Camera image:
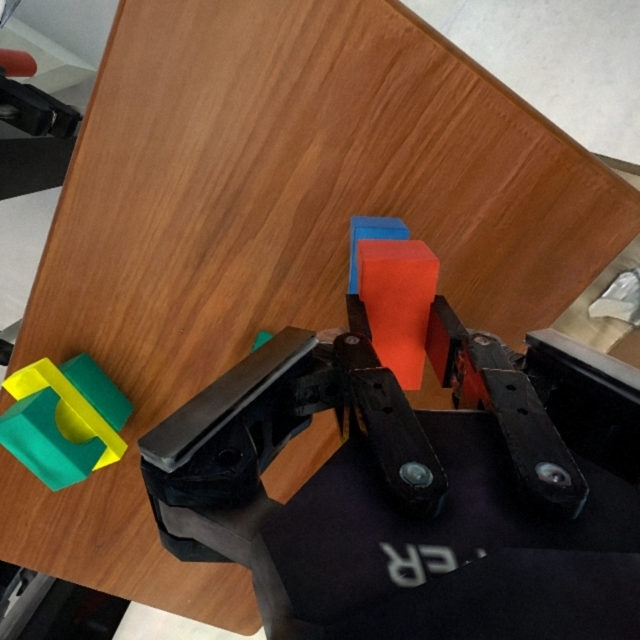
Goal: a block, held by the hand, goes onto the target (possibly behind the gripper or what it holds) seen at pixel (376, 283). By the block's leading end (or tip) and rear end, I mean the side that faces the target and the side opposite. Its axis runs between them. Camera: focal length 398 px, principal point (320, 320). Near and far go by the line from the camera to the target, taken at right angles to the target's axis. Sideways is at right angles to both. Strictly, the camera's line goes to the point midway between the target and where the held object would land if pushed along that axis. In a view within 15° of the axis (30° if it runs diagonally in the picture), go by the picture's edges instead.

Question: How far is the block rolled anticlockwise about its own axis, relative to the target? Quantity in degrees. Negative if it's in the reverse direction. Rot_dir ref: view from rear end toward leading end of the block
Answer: 1
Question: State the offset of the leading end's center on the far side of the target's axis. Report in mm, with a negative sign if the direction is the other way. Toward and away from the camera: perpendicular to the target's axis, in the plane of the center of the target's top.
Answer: -2.6
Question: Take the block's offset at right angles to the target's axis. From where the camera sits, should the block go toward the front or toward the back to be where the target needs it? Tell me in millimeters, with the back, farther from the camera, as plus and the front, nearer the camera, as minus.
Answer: +2.6 mm
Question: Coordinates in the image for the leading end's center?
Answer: (384, 301)
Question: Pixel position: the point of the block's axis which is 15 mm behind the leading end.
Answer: (388, 315)
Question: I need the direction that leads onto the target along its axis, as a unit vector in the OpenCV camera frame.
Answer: [0.00, -0.44, 0.90]
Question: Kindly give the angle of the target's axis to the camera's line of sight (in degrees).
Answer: 22
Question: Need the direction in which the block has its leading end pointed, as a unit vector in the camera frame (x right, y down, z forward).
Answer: [0.01, -0.44, 0.90]
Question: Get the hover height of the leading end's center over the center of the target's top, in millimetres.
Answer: 31.0
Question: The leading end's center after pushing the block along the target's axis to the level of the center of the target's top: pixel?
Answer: (375, 278)
